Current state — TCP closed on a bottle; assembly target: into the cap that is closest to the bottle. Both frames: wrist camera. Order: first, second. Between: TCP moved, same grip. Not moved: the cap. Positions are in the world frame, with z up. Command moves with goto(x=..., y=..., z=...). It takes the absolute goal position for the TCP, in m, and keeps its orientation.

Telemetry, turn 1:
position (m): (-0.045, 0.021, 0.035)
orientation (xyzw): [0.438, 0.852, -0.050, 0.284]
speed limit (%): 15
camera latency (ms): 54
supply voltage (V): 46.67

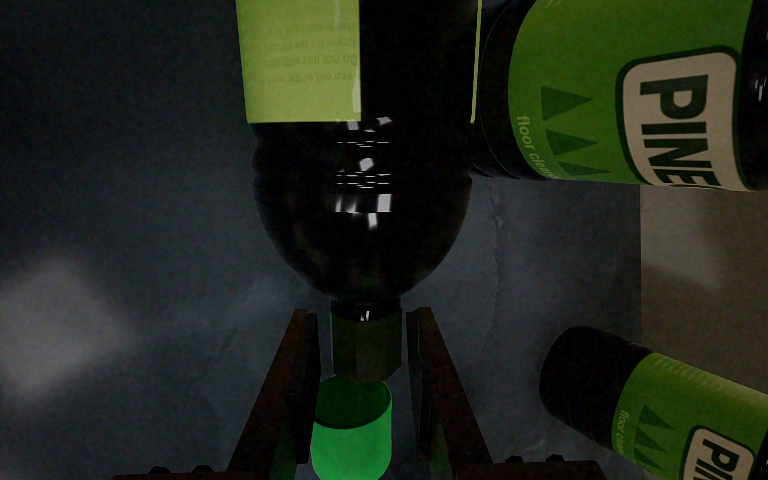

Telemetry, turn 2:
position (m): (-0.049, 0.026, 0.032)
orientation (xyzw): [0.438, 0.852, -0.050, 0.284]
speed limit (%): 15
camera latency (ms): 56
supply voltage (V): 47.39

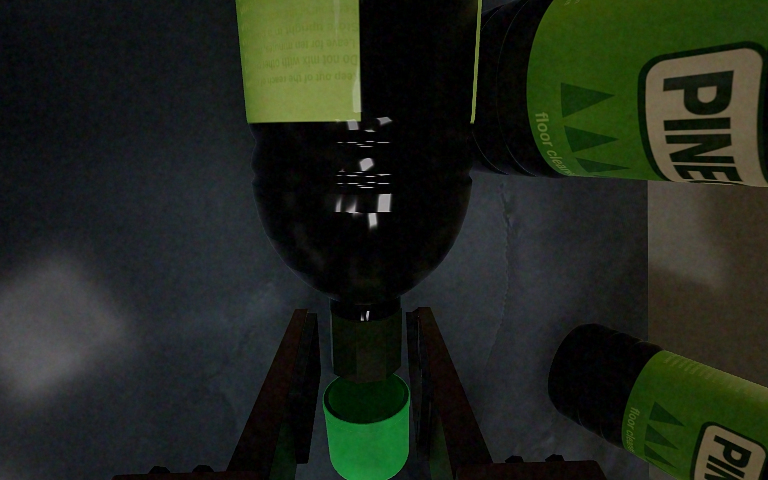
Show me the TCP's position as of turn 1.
(-0.045, 0.021, 0.035)
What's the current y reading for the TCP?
0.026
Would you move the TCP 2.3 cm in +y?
goto(x=-0.049, y=0.049, z=0.032)
